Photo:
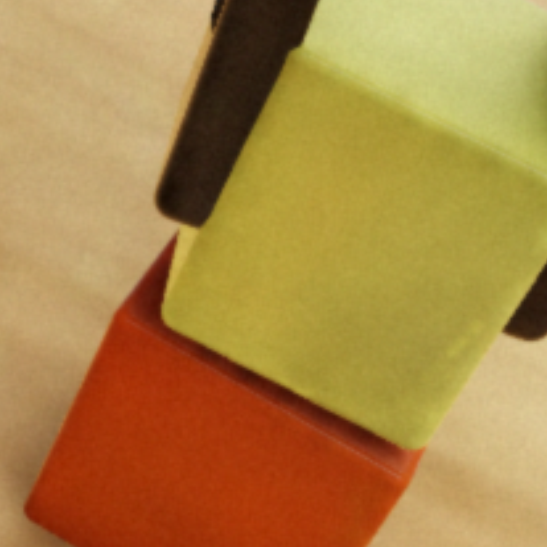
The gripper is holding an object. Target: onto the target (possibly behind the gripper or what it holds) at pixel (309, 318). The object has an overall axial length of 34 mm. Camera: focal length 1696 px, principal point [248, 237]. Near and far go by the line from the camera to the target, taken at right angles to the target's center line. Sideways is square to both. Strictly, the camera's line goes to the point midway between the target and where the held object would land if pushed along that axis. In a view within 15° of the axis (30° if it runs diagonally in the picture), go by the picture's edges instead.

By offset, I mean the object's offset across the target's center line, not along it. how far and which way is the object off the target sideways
1.7 mm left
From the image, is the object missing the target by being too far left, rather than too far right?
Yes
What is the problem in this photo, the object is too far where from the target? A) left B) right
A
